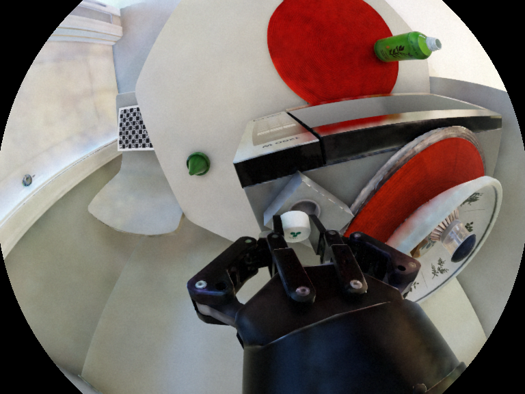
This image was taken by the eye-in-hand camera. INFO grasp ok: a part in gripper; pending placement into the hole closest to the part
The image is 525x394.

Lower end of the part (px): [293, 219]
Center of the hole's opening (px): [303, 213]
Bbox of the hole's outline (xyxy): [288, 200, 318, 225]
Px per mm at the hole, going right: 1.0
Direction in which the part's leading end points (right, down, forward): [-0.01, -0.74, 0.67]
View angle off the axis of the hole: 39.6°
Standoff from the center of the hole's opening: 9 mm
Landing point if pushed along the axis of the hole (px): [291, 214]

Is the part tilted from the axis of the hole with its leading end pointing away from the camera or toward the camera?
Toward

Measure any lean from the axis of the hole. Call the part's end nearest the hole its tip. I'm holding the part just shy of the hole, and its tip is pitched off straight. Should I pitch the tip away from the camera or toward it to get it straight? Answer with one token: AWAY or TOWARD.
AWAY

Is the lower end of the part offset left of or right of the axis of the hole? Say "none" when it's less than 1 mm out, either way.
Left

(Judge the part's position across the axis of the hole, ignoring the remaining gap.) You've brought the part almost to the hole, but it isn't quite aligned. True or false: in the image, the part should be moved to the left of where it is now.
False

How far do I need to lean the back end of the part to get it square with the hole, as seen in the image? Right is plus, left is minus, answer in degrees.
4.9°

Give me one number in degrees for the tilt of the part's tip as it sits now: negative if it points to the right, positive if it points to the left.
-4.9°
